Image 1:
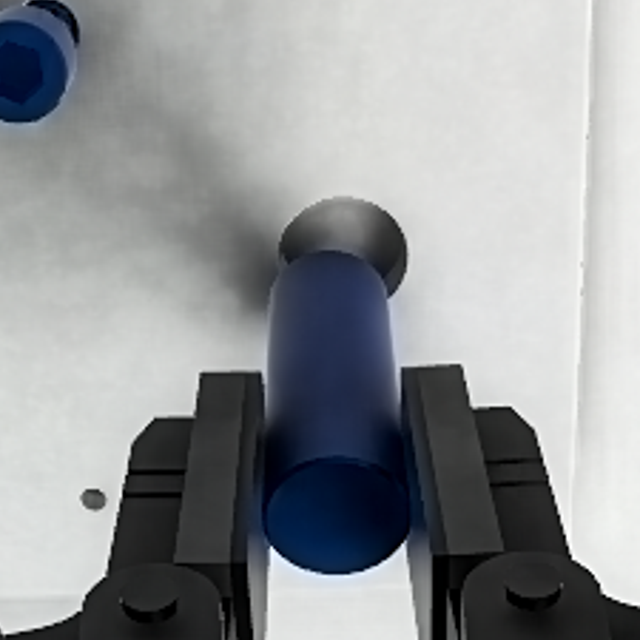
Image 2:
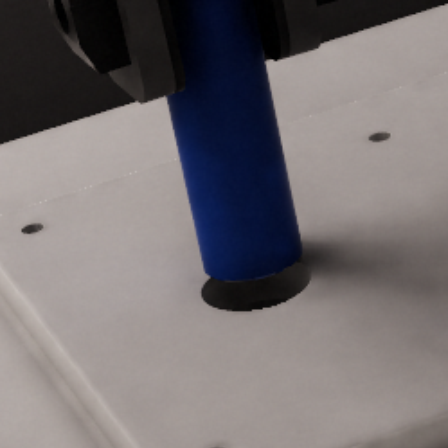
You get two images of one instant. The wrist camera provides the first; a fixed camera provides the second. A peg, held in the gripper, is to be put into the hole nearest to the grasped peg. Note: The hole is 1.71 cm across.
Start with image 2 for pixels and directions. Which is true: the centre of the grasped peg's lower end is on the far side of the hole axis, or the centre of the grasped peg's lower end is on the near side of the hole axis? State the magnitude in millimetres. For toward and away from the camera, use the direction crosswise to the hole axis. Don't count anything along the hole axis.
6.4 mm to the far side
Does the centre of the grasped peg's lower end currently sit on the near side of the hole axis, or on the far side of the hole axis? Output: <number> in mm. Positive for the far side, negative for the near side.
+6.4
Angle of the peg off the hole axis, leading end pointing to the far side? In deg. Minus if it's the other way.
-4
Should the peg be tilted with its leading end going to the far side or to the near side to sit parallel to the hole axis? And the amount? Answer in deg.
4° to the far side
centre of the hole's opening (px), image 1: [343, 258]
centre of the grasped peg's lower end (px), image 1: [328, 301]
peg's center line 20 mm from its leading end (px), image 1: [331, 378]
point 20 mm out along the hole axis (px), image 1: [347, 322]
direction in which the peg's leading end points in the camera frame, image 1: [-0.08, -0.36, 0.93]
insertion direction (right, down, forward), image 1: [-0.08, -0.30, 0.95]
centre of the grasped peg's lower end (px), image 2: [253, 261]
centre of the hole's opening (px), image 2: [255, 283]
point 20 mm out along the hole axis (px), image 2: [233, 168]
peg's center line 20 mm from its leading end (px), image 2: [229, 144]
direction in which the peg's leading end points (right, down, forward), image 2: [0.21, 0.88, 0.43]
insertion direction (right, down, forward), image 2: [0.19, 0.85, 0.48]
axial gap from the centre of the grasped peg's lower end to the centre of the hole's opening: 0.7 mm
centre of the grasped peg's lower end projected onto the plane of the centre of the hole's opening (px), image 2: [254, 265]
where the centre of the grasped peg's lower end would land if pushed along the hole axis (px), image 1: [328, 299]
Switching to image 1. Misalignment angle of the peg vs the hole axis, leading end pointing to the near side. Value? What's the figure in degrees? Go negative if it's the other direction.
+4
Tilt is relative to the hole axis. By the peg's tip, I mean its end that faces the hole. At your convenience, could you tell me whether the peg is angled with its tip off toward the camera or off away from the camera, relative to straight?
Toward
